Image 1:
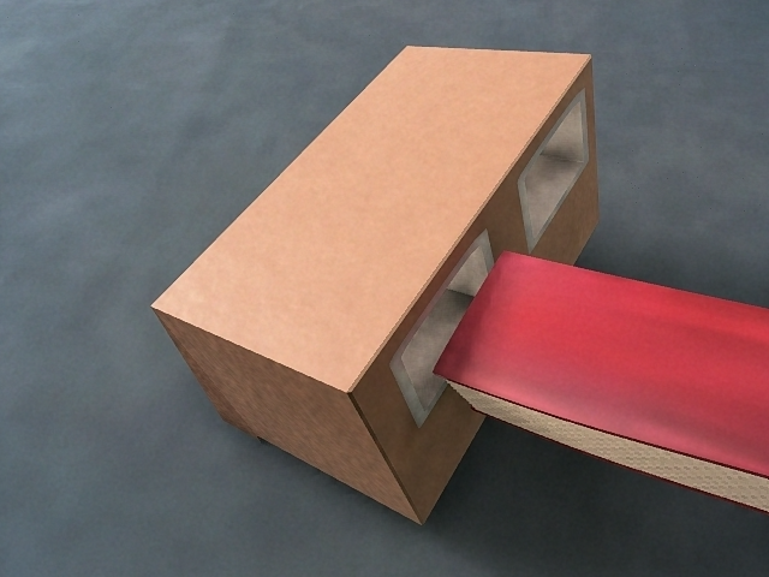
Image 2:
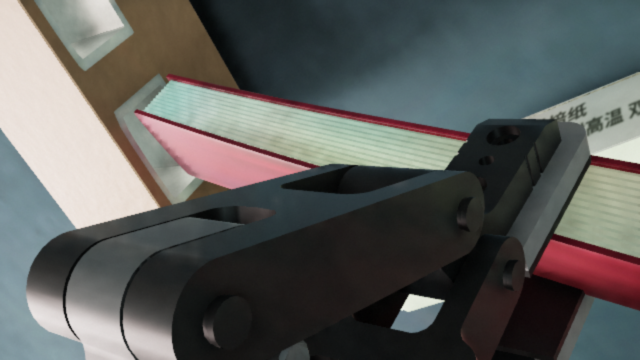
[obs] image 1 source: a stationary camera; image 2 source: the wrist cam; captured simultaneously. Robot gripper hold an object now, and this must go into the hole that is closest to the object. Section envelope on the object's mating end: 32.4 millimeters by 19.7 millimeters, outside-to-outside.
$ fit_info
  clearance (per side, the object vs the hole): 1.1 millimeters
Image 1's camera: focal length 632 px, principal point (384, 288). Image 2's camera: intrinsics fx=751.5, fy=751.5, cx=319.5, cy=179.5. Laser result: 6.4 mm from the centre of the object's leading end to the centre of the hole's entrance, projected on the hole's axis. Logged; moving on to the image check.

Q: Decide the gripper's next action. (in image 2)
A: Swing the object's back end 12 degrees toward the top of the picture and 9 degrees to the far side, pivoting on its leading end. Turn it 12 degrees clockwise, as seen from its back end. Move the object 5 mm toward the bottom of the picture and 1 mm to the near side. Then slide it straight in.

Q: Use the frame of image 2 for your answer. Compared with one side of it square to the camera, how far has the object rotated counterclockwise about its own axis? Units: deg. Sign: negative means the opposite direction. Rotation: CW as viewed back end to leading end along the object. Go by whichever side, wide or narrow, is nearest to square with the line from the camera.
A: -32
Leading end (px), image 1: (487, 330)
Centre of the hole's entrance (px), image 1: (452, 326)
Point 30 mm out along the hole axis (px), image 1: (581, 368)
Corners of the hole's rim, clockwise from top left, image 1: (480, 240), (494, 302), (424, 412), (399, 355)
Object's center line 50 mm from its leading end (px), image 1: (717, 392)
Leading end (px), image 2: (179, 126)
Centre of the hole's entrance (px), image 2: (167, 142)
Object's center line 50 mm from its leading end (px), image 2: (268, 146)
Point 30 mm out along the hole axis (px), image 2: (225, 133)
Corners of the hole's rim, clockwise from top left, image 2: (120, 119), (160, 84), (209, 162), (174, 199)
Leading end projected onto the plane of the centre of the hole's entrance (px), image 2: (167, 127)
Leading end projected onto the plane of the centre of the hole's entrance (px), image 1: (463, 322)

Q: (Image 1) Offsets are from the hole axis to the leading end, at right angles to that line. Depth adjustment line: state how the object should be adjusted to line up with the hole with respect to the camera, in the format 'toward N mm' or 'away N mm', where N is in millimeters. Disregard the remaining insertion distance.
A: toward 5 mm

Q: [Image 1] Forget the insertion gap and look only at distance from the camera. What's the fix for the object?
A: Move it toward the camera.
